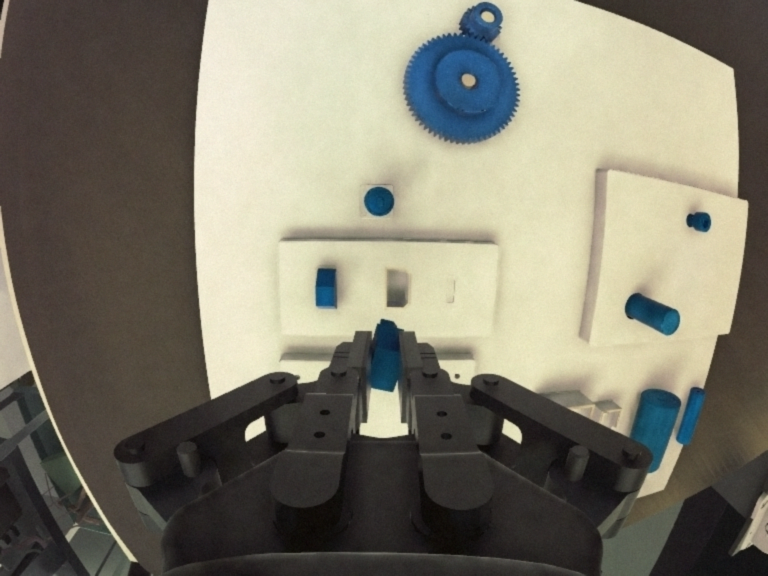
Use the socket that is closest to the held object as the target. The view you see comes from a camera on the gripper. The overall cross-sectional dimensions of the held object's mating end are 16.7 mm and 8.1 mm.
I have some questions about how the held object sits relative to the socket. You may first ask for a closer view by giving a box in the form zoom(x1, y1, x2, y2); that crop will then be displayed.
zoom(290, 200, 450, 360)
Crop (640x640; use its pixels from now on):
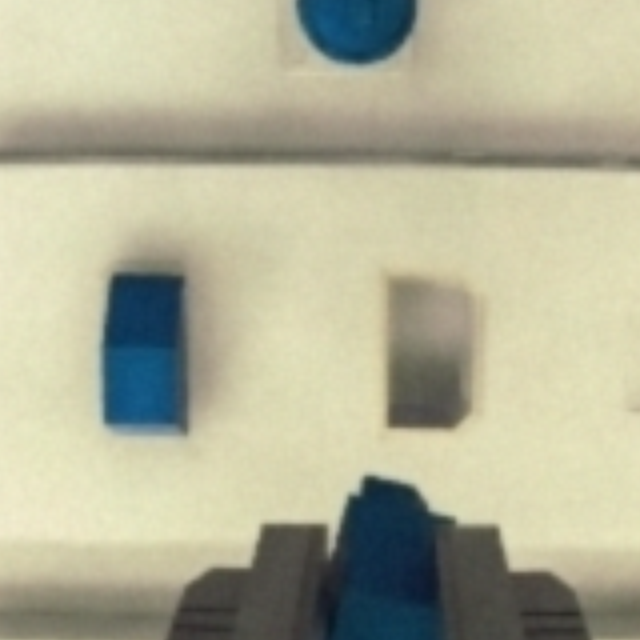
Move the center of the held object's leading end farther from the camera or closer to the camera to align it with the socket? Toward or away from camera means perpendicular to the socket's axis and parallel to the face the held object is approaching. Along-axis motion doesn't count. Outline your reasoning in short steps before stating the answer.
Leading end at (379, 541), socket at (431, 354)
Gap along the axis ≈ 29.5 mm
Pushed straight in, it lands at (365, 464)
Its miss has a component of 89.0 px farther from the camera
Scale that way ≈ 7.38 px/mm
Offset = 89.0 / 7.38 = 12.1 mm
Final answer: closer
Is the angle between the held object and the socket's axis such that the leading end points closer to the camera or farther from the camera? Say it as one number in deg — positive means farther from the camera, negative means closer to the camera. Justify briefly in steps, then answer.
Leading end at (379, 541)
10 mm back along its center line: (379, 592)
If it were straight, that would be at (385, 573)
The difference has a component of 18.0 px farther from the camera
At about 8.61 px/mm, that's 18.0 / 8.61 = 2.1 mm
Its rear end leans asin(2.1 / 10) = 12° that way, so its leading end points closer to the camera
Final answer: -12
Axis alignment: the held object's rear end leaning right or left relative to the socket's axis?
left
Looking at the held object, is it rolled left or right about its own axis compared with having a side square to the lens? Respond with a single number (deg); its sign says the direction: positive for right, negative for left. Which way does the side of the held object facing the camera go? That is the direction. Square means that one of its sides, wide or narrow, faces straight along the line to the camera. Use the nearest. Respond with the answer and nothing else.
14
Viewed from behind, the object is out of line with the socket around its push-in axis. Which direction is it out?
Clockwise
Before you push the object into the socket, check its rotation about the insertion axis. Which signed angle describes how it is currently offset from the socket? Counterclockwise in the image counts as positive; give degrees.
-13°
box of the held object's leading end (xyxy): [331, 473, 425, 600]
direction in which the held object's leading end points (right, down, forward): [0.01, -0.45, 0.89]
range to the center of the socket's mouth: 20.1 cm
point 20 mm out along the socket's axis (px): (447, 392)
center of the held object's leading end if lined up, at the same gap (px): (456, 414)
